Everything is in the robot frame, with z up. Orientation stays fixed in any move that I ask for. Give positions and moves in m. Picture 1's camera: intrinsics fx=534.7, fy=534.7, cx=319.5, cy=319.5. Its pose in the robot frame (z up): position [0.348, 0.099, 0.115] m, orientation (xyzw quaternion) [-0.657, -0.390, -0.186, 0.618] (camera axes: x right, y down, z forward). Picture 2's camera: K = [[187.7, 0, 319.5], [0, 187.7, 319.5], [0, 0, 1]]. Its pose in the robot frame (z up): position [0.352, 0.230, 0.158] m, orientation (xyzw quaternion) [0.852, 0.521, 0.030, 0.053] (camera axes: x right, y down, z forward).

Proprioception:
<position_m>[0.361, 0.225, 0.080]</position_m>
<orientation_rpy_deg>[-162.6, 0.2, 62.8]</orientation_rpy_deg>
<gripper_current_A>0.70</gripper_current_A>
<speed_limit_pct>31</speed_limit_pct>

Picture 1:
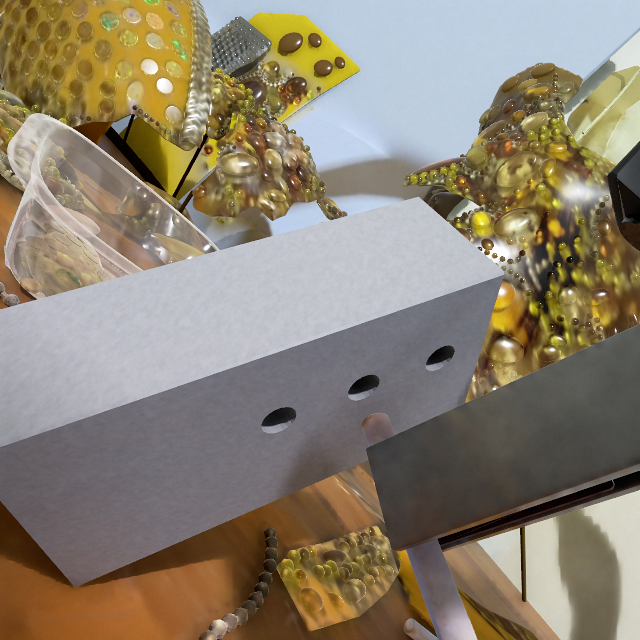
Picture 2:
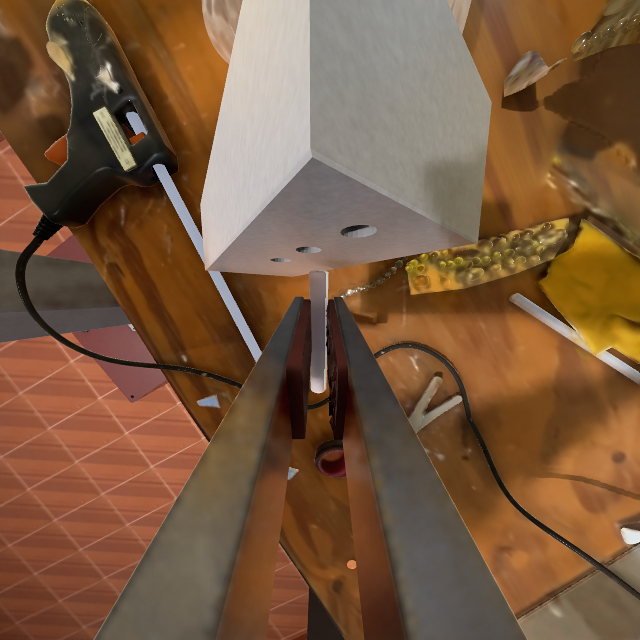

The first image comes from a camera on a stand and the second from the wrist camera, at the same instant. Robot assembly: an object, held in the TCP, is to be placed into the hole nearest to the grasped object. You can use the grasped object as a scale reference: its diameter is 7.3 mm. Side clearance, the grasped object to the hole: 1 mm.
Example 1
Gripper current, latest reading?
0.70 A
